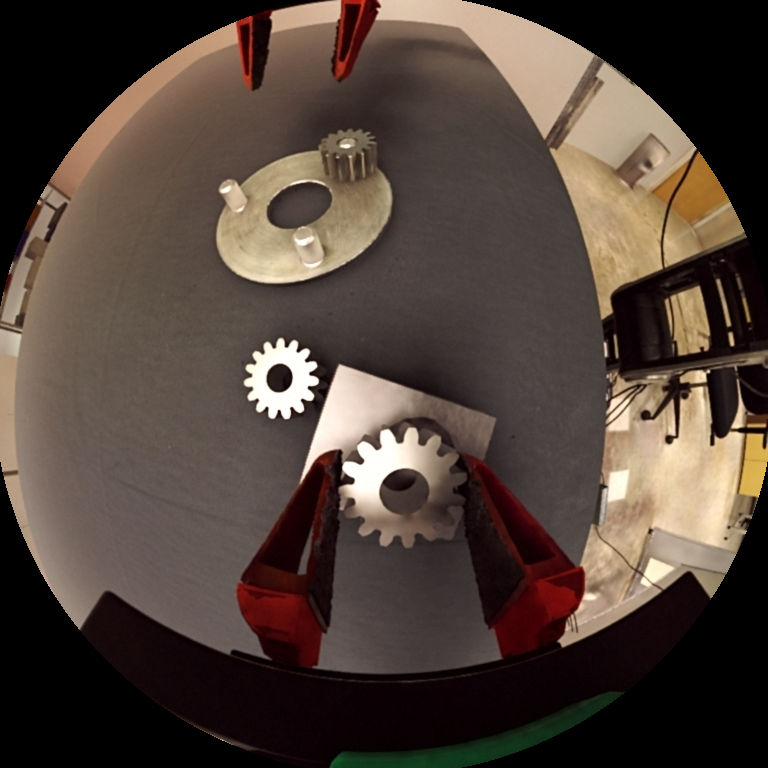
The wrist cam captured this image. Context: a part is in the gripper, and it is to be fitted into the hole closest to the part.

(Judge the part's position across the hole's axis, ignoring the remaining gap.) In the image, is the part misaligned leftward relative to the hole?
Yes

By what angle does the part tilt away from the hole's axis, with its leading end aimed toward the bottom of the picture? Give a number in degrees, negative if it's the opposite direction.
1

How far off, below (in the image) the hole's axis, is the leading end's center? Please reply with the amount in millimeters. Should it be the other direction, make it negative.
1.1

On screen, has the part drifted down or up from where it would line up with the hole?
Down

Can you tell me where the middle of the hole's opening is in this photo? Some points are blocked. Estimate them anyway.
(418, 463)

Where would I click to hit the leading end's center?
(398, 473)

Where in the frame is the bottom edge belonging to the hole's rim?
(417, 507)

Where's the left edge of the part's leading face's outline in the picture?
(346, 473)

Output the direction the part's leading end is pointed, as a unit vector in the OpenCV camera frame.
[-0.01, 0.09, 1.00]

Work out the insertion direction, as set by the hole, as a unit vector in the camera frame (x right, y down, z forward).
[-0.01, 0.08, 1.00]

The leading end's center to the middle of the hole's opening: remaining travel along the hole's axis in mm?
Can't tell exactly from nearly end-on: probably 5 to 18 mm. A look from the side would settle it.

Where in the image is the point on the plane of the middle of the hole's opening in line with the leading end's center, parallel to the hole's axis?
(396, 466)

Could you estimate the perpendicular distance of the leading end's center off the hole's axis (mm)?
9.9 mm
